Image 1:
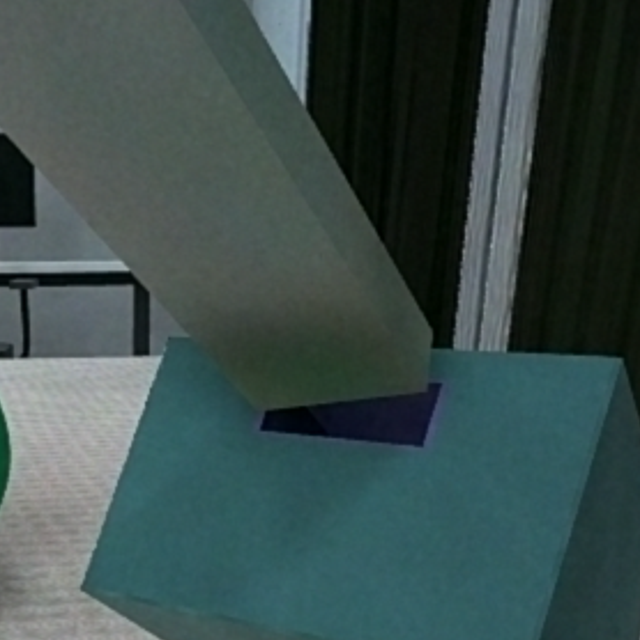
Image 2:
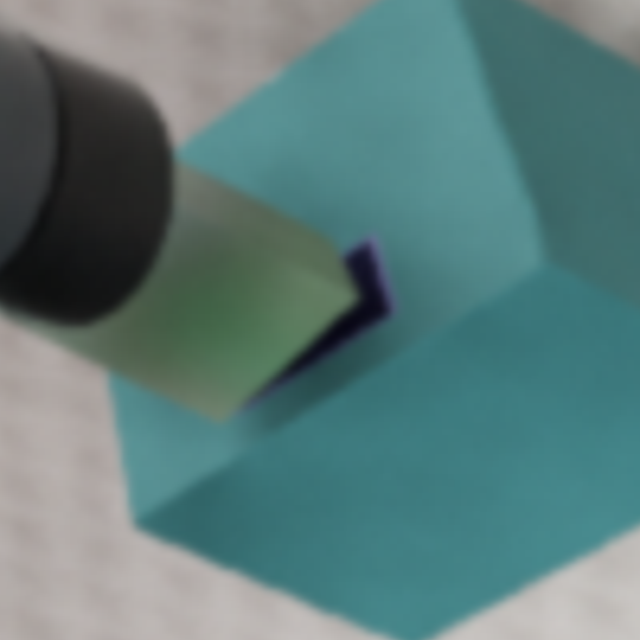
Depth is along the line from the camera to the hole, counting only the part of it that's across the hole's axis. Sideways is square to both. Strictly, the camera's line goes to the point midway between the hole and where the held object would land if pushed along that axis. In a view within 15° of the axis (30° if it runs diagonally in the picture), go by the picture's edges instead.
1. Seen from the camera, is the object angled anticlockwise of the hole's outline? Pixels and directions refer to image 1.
Yes

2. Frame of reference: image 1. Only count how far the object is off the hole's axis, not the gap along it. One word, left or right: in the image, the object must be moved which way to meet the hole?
left

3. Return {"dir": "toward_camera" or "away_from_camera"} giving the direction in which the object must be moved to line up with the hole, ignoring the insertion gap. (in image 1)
{"dir": "toward_camera"}

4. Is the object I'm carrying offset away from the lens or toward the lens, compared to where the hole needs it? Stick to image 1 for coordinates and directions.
It's offset away from the lens.
